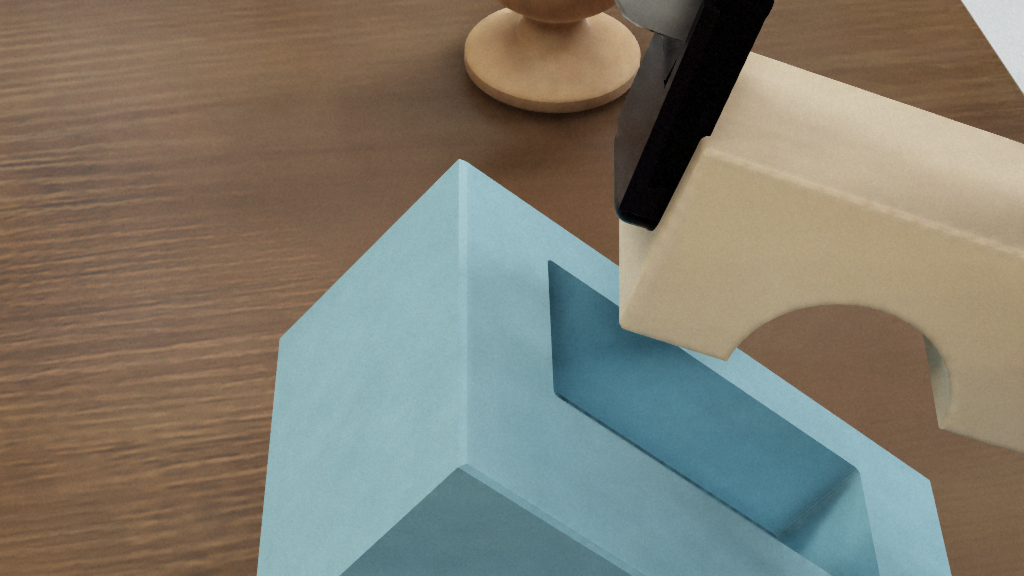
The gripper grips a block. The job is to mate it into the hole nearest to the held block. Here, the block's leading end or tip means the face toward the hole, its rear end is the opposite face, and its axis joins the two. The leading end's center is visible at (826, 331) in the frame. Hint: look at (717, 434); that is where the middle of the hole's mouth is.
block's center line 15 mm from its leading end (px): (873, 246)
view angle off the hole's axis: 64 degrees
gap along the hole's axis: 23 mm
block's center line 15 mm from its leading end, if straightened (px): (906, 263)
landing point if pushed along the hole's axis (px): (710, 432)

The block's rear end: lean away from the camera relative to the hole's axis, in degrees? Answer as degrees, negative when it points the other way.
-11

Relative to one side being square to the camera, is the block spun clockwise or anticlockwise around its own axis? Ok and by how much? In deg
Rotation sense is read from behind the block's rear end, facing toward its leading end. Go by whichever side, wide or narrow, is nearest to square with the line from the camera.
20 degrees anticlockwise

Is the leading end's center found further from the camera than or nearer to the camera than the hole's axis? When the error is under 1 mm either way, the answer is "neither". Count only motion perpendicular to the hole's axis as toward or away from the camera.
nearer

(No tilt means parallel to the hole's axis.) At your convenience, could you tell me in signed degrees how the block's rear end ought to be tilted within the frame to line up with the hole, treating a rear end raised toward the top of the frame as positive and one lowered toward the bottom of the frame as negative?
-17°

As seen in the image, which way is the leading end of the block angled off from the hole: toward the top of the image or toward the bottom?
bottom

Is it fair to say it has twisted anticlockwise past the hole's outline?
No

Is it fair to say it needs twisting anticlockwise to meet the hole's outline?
Yes
